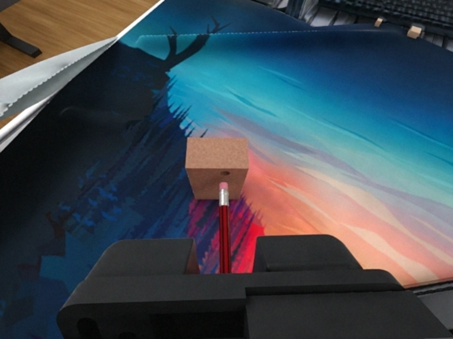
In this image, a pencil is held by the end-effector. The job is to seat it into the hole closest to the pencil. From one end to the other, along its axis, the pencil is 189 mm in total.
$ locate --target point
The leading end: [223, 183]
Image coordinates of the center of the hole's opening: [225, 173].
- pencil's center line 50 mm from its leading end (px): [224, 240]
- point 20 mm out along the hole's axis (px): [225, 194]
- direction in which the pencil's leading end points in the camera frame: [-0.03, -0.85, 0.53]
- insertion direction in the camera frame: [-0.01, -0.91, 0.42]
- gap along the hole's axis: 7.9 mm
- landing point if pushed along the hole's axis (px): [223, 175]
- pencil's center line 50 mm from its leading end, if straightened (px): [224, 242]
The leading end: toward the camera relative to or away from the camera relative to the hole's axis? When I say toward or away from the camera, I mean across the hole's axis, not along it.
away
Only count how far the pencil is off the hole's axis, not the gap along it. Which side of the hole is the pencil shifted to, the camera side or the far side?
The far side, 4.8 mm.
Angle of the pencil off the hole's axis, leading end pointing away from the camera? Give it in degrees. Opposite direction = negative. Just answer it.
7
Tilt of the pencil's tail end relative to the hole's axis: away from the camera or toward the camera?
toward
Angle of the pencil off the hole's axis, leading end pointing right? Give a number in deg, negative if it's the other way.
-1
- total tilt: 7°
